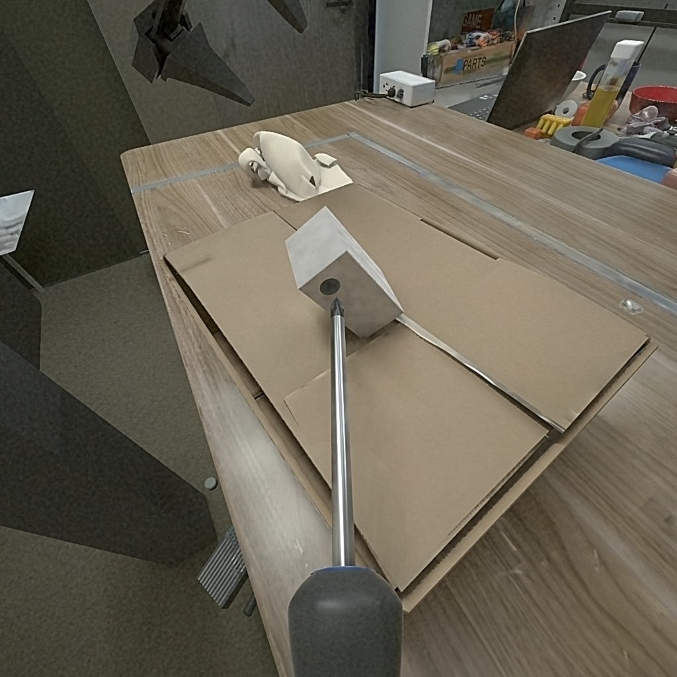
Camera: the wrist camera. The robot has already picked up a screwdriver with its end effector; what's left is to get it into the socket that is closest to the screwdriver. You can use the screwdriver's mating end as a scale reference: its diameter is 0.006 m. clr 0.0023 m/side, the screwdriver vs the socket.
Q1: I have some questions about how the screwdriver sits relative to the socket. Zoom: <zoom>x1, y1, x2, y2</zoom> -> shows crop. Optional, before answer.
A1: <zoom>280, 250, 390, 360</zoom>
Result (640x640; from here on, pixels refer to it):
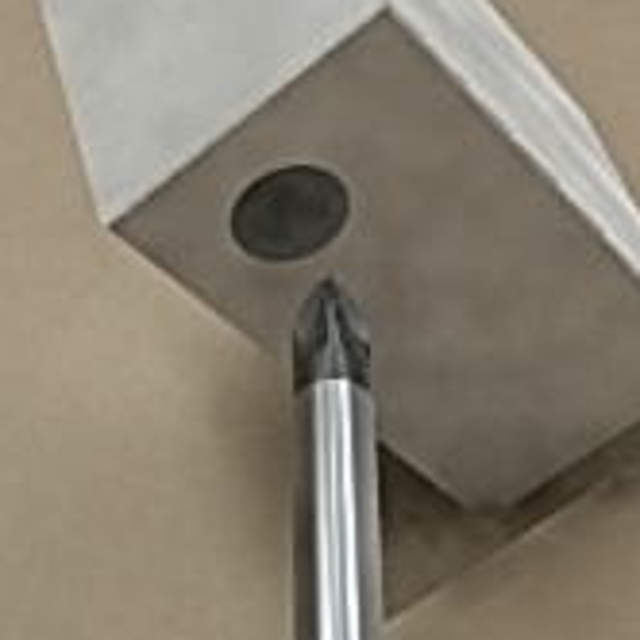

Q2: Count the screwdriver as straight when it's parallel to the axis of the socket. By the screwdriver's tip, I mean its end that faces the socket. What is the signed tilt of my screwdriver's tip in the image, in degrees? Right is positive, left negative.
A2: 13°

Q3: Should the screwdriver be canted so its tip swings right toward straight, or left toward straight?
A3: Left

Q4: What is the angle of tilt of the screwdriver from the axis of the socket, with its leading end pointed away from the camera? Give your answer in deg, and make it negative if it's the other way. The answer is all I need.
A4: 4

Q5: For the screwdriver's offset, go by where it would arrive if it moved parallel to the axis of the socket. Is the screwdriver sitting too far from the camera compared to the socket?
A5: No

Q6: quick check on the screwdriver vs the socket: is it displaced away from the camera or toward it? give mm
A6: toward the camera, 3.7 mm
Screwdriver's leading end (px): (329, 281)
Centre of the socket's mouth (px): (290, 214)
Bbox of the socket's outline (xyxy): [229, 164, 349, 262]
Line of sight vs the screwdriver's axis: 42°
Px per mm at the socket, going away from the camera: 8.8
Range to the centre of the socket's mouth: 16.3 cm
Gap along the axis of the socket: 13.1 mm
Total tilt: 14°
